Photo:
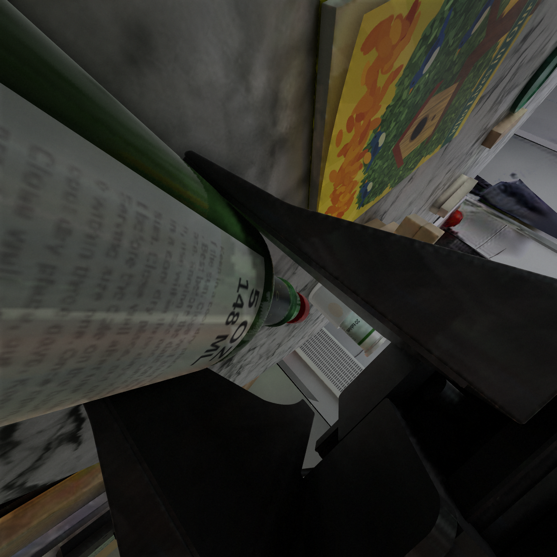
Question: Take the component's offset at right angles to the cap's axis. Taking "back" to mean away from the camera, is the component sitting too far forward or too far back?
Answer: too far forward
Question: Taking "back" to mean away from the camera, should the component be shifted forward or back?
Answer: back
